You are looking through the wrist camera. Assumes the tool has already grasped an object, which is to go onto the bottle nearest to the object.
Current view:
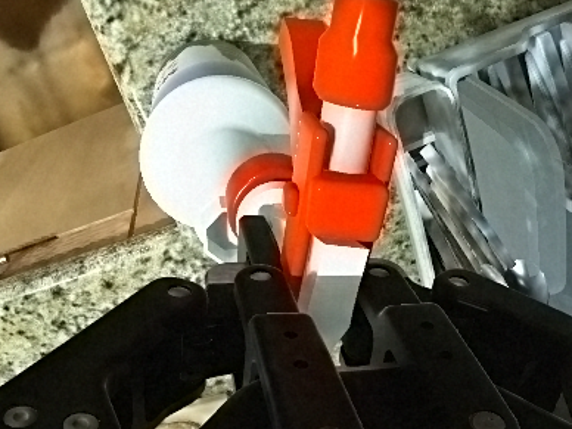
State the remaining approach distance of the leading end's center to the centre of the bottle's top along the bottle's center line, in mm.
5.1 mm
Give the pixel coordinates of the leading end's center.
[270, 195]
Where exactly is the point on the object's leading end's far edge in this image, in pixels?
[280, 234]
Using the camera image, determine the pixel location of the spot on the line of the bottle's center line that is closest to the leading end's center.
[238, 243]
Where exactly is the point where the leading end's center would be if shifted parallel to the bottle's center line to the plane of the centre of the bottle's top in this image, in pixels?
[268, 190]
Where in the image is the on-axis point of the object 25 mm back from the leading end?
[281, 228]
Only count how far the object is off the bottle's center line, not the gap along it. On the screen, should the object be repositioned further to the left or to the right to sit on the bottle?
It should be repositioned further to the left.
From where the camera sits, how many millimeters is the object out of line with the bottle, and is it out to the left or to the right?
16.0 mm, to the right
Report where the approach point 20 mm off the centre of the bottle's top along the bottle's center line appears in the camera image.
[242, 264]
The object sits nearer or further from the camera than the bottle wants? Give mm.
Nearer, 15.7 mm.
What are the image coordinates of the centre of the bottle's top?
[237, 237]
